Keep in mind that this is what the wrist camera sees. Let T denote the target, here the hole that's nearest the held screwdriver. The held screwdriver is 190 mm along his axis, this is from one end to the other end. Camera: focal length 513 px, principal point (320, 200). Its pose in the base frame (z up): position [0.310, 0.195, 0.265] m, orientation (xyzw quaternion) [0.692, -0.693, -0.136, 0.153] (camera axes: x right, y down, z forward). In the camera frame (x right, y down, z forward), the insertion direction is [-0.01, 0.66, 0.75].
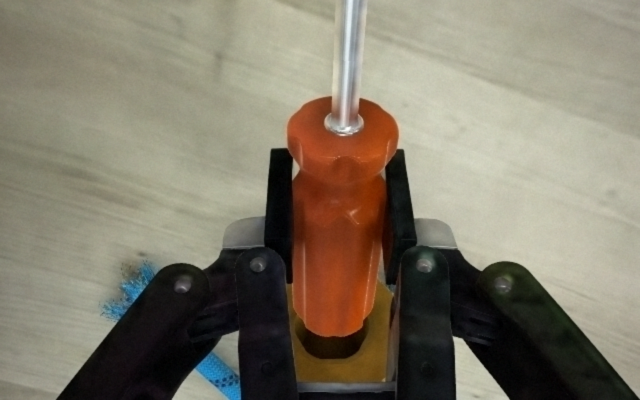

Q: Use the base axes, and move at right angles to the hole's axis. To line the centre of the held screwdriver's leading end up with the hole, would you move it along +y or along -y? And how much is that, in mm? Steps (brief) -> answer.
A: Move right ≈ -0.1 mm, along [-0.04, -1.00, 0.08]
Move farther from the camera ≈ 2.8 mm, along [0.42, -0.09, -0.90]
y: -0.1 × -1.0 + 2.8 × -0.09 = -0.2 mm
=> 0.2 mm -y
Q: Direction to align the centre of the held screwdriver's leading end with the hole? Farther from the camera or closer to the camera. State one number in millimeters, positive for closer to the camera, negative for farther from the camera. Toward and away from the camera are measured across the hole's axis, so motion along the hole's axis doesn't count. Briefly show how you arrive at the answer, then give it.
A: Leading end at (332, 307), hole at (331, 324)
Gap along the axis ≈ 18.6 mm
Pushed straight in, it lands at (331, 330)
Its miss has a component of 6.4 px closer to the camera
Scale that way ≈ 2.25 px/mm
Offset = 6.4 / 2.25 = 2.8 mm
=> -2.8
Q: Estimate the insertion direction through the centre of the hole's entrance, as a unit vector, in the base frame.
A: [-0.91, 0.00, -0.42]
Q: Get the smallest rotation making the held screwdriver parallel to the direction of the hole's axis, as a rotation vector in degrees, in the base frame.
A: [0, -4, 0]
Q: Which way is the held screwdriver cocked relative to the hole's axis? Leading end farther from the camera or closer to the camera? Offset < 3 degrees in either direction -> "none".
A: closer
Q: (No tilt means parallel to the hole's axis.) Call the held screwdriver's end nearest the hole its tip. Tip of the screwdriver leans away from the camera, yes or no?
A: No
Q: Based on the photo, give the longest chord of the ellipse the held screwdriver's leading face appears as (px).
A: 70
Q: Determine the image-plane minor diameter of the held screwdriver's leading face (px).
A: 59
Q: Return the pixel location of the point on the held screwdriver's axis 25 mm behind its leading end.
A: (335, 266)
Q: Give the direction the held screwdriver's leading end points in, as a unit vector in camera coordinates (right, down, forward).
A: [-0.02, 0.72, 0.70]
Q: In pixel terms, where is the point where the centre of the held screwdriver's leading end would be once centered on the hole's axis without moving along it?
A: (332, 301)
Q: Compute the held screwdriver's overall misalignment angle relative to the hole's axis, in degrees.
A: 4
